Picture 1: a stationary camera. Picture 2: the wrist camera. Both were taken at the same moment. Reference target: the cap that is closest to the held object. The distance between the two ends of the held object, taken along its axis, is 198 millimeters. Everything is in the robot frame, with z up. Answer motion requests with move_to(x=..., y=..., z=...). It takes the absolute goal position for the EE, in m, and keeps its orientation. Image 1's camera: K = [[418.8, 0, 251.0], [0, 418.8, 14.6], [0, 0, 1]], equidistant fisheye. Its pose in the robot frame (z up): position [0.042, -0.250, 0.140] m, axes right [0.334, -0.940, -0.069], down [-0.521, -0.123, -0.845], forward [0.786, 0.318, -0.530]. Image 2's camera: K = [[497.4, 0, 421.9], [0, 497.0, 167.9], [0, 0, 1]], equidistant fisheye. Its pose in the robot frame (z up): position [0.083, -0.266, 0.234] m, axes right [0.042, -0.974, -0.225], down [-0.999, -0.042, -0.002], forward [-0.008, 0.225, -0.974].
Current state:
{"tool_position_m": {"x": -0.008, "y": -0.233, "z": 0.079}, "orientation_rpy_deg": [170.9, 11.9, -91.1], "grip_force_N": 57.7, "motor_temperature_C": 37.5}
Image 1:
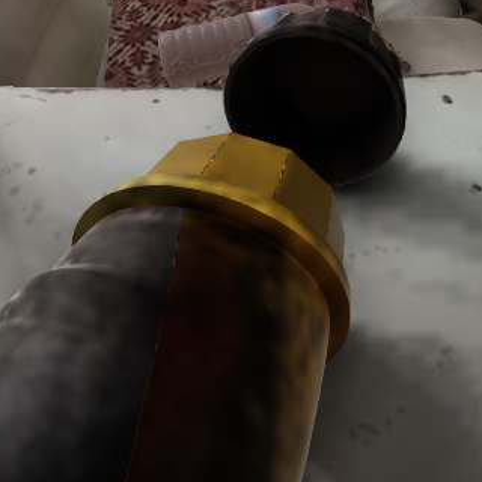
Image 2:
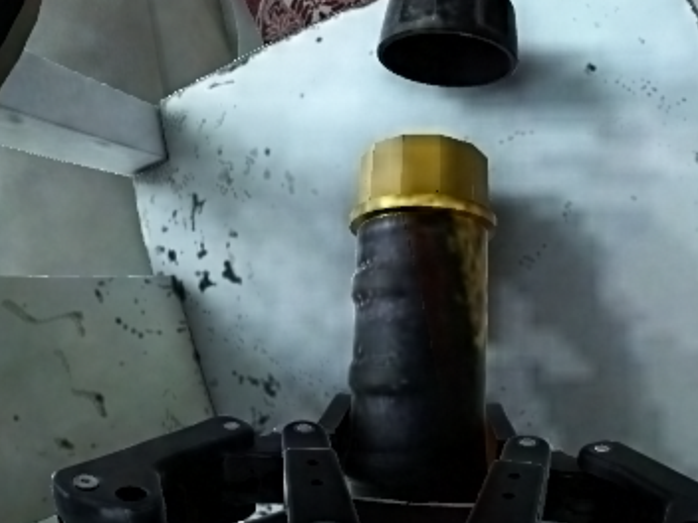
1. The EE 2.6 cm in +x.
move_to(x=0.018, y=-0.233, z=0.079)
